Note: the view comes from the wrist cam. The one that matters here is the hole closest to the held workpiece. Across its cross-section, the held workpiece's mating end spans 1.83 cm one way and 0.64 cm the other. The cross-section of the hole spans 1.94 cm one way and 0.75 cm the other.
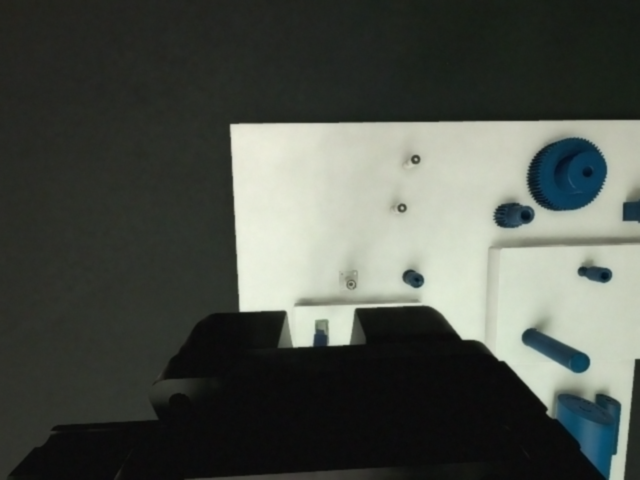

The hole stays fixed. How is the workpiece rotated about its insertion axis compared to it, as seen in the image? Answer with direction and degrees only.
clockwise 8 degrees
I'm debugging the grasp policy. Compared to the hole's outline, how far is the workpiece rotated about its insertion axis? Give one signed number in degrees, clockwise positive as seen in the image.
8°
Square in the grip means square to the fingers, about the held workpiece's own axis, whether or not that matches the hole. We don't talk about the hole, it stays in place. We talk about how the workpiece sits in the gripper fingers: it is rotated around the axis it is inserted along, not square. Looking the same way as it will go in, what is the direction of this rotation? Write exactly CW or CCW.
CW
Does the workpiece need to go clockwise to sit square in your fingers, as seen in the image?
No
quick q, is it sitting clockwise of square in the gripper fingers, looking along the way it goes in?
yes
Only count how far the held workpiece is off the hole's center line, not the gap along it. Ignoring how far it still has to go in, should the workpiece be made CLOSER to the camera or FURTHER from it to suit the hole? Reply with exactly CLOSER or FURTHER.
FURTHER
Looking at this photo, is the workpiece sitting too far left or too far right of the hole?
It's sitting too far left.
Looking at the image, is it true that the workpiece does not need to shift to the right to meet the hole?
No
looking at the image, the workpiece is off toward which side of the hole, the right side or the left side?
the left side
